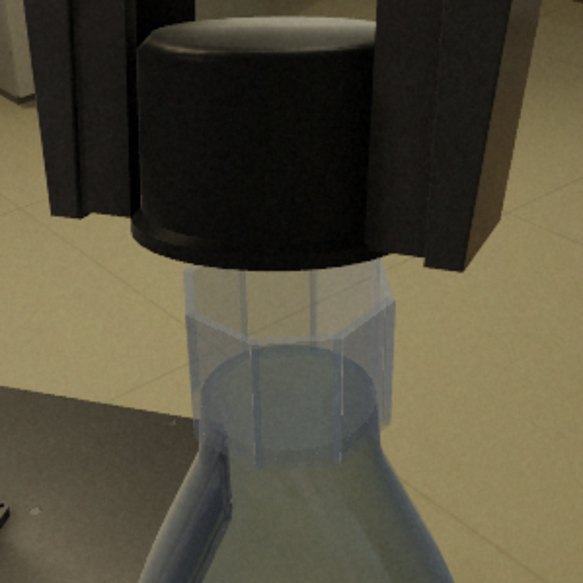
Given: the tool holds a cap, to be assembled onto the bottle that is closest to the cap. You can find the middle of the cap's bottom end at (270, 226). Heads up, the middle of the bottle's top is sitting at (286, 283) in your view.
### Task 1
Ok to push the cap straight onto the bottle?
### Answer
Not yet. Tilt the cap's top 3° left and 12° closer to the camera, pivoting on its leading end. Shift the cap 1.9 mm right and 3.7 mm farther from the camera. Then guide it straight on.
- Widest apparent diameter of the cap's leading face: 281 px
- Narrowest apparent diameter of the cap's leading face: 80 px
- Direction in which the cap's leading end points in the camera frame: [0.03, 0.94, 0.35]
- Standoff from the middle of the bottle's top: 11.4 mm
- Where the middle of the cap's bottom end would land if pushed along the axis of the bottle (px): (273, 298)
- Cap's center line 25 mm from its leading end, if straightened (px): (264, 48)
